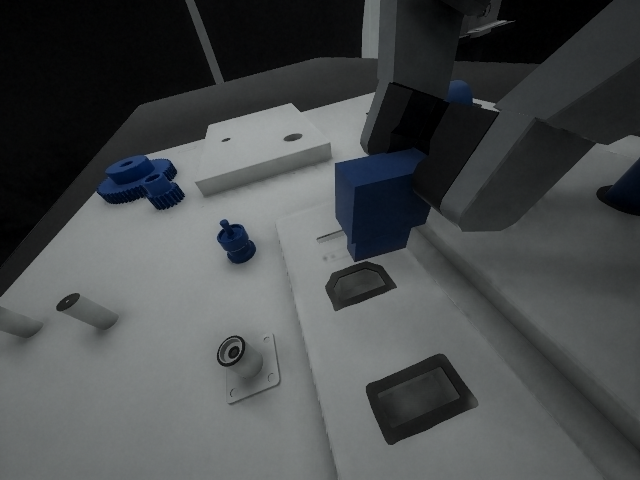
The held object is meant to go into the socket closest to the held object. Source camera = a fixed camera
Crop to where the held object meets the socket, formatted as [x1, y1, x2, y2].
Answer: [240, 120, 460, 340]
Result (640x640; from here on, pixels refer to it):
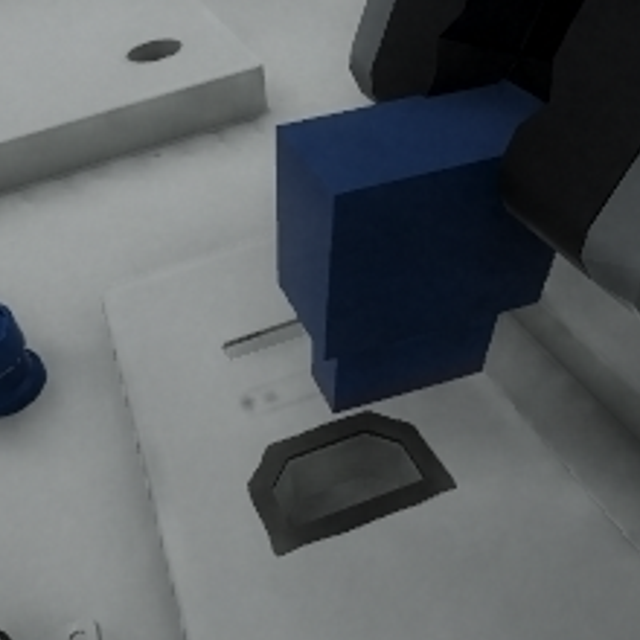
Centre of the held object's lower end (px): (391,367)
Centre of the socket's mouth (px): (341,472)
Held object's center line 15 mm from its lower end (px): (409,252)
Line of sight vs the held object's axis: 45°
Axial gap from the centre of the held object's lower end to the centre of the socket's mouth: 19 mm
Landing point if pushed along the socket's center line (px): (388,462)

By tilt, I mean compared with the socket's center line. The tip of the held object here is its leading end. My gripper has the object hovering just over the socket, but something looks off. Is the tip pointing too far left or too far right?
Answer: Too far left.

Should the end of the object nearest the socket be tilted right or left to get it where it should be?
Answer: right

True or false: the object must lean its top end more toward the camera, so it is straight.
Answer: True

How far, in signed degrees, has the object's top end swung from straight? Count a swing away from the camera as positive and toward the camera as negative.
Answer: +3°

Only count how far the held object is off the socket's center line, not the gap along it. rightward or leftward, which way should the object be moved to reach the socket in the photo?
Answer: leftward

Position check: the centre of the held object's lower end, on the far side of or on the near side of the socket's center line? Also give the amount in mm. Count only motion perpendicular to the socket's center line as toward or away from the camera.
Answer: 2 mm to the far side
